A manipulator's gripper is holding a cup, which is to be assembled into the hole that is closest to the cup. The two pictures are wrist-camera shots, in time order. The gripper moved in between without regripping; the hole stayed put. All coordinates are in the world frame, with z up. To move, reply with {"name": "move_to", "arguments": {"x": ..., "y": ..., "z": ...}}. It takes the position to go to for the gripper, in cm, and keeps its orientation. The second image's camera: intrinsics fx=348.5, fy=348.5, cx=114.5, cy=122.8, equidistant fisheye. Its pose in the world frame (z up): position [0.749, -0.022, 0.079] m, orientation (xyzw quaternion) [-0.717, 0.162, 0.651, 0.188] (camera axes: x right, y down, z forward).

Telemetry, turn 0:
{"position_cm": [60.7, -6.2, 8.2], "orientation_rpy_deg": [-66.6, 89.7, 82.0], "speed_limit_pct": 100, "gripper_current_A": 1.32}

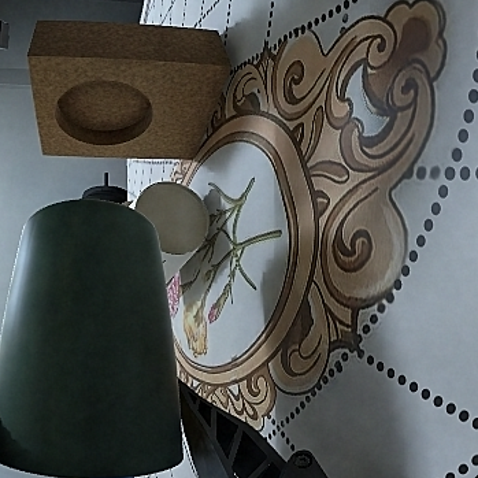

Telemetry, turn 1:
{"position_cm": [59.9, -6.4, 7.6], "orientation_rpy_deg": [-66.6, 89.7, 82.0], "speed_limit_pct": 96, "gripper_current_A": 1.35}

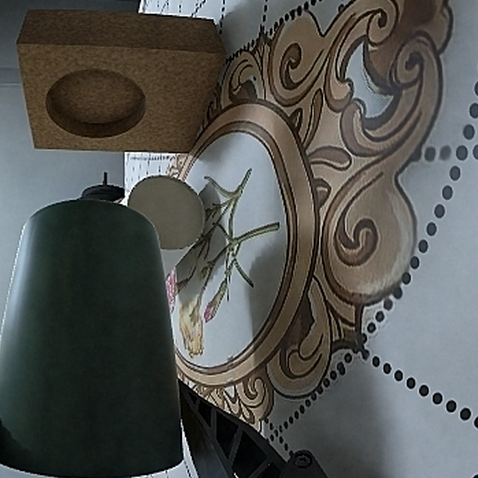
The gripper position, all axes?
[59.9, -6.4, 7.6]
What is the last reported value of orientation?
[-66.6, 89.7, 82.0]
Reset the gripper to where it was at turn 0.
{"name": "move_to", "arguments": {"x": 60.7, "y": -6.2, "z": 8.2}}
